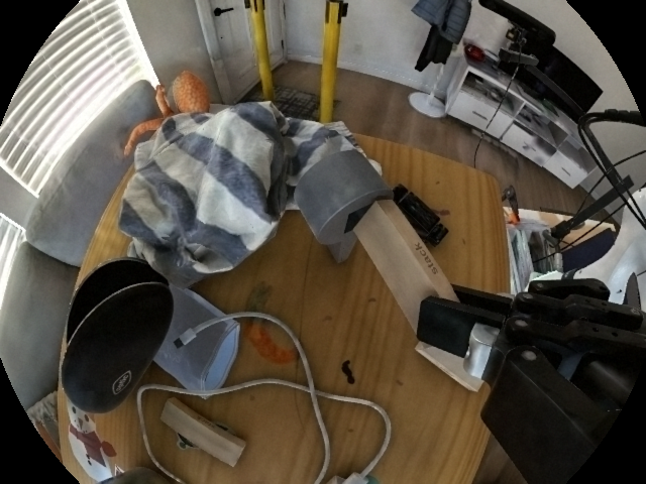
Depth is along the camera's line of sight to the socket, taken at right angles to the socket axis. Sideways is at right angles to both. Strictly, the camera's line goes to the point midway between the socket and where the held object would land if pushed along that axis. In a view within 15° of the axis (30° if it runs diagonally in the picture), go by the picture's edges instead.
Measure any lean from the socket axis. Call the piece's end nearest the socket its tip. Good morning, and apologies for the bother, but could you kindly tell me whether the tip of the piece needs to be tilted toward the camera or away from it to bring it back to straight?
Toward
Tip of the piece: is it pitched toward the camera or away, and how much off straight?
Away, 4°
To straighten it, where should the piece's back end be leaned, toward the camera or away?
It should be leaned away from the camera.
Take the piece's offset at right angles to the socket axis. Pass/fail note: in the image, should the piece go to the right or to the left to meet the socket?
To the left
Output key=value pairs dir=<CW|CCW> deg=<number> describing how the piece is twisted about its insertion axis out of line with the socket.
dir=CW deg=27
